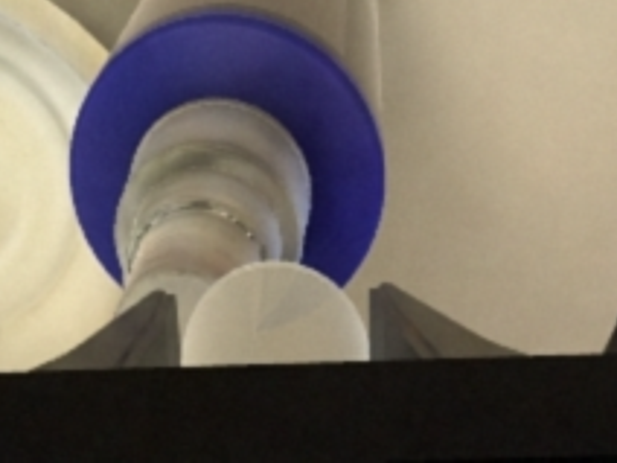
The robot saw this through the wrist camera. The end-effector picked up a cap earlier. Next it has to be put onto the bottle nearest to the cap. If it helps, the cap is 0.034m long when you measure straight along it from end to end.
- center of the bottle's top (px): (180,345)
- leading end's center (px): (275,359)
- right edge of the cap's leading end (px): (368,379)
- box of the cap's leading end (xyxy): [182, 260, 370, 459]
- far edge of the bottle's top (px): (168,415)
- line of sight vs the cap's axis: 21°
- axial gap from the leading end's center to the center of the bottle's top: 3 mm
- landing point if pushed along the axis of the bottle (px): (277,347)
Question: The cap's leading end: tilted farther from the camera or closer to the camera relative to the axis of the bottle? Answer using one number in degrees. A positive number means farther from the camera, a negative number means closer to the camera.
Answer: 8
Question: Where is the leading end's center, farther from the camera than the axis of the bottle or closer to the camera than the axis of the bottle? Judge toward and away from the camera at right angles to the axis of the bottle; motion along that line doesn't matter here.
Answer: closer
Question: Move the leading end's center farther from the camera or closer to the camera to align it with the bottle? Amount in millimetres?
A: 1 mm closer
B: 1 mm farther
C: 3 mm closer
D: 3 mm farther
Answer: D
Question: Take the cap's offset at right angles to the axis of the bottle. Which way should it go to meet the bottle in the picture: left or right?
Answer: Left
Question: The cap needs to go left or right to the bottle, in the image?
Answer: Left
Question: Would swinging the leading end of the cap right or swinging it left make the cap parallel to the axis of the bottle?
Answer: right
